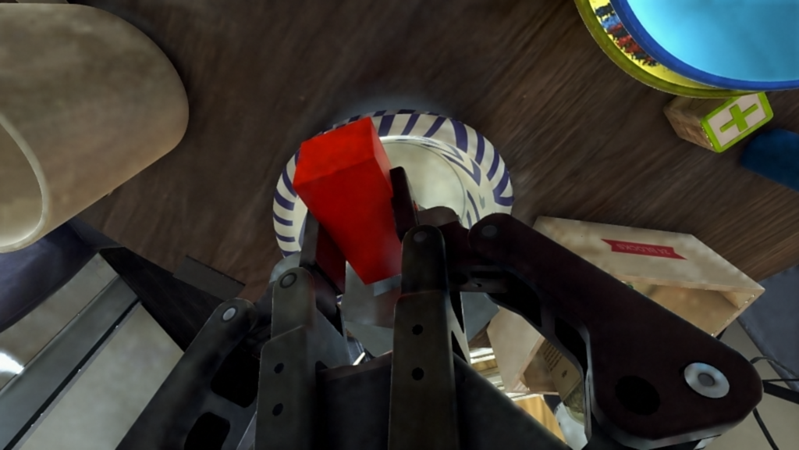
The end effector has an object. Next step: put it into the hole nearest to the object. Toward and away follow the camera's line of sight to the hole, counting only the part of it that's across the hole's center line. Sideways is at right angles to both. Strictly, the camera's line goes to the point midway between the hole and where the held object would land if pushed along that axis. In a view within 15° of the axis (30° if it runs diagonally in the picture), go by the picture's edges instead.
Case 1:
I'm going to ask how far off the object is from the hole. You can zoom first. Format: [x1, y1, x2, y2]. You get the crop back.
[200, 30, 480, 310]
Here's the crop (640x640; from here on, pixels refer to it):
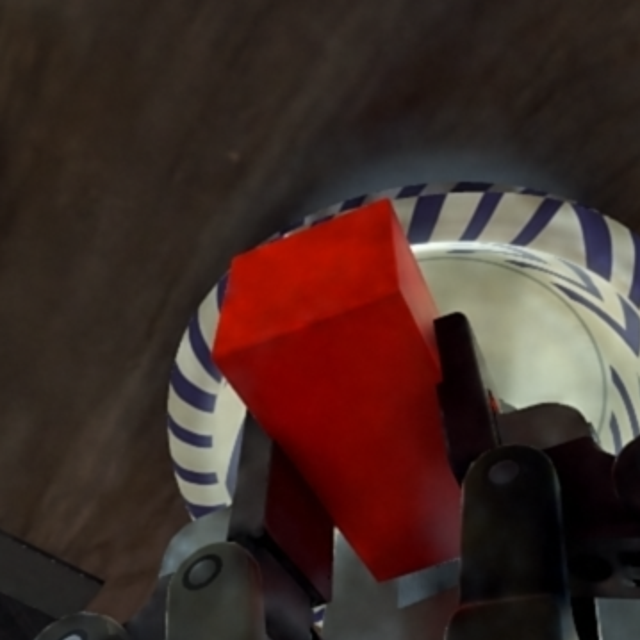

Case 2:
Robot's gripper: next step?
Tilt the object's rear end 3.8 deg to the left and 12.5 deg away from the viewer, pivoting on its leading end. Shift the object 1.8 mm away from the viewer. Then push it straight in.

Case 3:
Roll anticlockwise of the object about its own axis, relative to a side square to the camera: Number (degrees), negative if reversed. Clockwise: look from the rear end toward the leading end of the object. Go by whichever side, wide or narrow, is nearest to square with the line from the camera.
-16.8

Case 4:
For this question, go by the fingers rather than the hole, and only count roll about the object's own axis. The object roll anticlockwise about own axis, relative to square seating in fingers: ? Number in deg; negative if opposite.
-0.7

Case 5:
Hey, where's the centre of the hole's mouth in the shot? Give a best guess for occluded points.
(459, 534)

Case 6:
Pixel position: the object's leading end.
(439, 508)

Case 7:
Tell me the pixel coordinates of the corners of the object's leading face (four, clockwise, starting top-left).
(372, 480), (497, 439), (519, 542), (376, 586)

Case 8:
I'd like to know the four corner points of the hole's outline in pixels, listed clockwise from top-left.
(400, 517), (515, 466), (530, 554), (396, 610)

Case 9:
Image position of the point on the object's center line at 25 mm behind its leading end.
(393, 426)

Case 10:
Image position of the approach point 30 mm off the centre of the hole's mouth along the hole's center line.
(387, 431)

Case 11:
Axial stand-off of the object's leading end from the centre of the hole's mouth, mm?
9.4 mm

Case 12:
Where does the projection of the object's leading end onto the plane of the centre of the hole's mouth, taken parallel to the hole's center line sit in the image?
(461, 538)

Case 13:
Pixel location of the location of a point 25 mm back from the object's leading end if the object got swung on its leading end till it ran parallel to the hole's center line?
(377, 419)
